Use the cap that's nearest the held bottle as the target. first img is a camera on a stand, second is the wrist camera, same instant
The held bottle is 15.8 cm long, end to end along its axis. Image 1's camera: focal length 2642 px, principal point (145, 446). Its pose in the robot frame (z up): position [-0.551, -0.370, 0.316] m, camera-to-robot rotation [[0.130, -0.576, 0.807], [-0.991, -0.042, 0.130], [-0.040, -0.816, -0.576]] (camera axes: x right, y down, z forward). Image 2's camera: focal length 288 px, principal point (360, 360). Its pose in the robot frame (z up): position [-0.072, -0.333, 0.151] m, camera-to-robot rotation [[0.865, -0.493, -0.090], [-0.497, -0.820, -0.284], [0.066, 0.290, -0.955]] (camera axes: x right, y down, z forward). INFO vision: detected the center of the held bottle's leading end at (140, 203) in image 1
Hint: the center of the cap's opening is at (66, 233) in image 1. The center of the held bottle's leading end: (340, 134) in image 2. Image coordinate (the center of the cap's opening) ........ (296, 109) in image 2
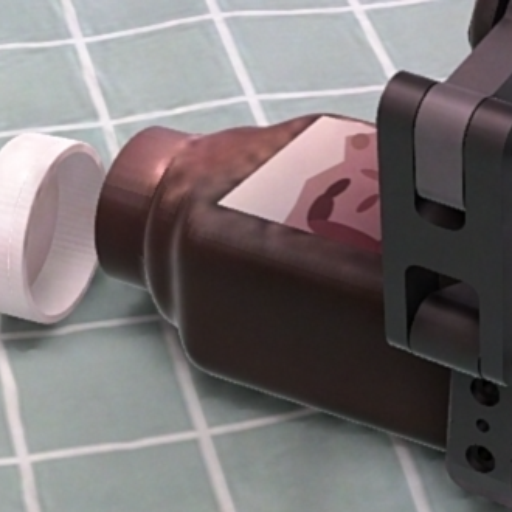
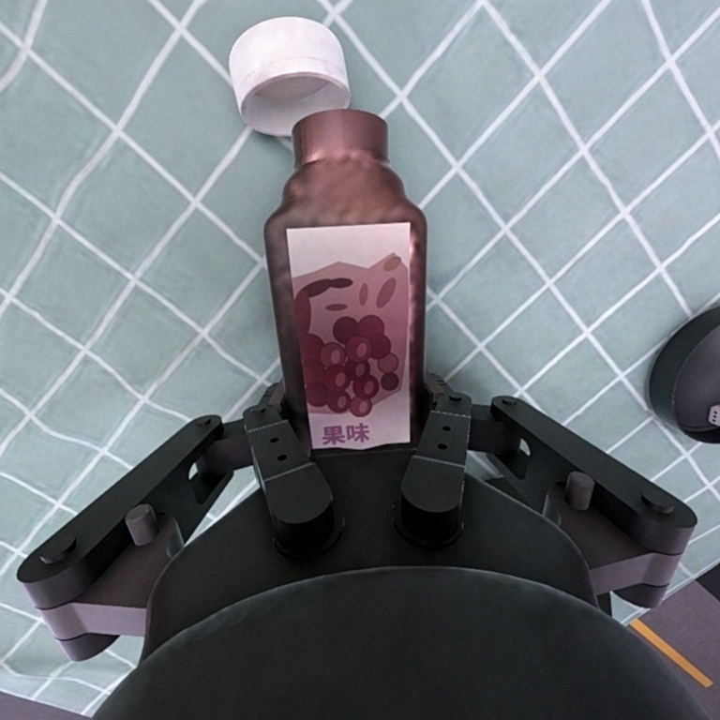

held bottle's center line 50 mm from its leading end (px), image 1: (334, 262)
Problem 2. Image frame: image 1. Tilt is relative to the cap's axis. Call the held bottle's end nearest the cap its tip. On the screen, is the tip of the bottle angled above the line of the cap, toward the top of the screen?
Yes
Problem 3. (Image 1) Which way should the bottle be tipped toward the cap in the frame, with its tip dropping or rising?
dropping
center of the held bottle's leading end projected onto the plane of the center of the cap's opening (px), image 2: (334, 98)
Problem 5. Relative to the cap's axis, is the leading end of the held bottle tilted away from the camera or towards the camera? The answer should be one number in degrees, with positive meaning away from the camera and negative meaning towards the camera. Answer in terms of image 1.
6
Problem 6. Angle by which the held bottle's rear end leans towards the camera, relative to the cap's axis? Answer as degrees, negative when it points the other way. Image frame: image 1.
6
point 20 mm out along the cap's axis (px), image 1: (147, 252)
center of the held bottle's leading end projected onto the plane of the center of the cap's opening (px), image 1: (95, 193)
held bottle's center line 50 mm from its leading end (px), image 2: (349, 273)
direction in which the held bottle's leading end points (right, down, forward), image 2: [-0.06, -0.96, -0.29]
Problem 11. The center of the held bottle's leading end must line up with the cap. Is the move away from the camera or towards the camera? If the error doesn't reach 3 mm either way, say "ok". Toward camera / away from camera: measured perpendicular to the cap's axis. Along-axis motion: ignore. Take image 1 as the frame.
towards
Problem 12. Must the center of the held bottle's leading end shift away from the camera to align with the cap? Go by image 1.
no
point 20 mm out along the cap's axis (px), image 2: (309, 170)
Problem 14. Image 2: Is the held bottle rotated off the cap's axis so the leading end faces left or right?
right
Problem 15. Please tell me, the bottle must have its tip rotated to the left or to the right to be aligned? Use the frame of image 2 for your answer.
To the left.
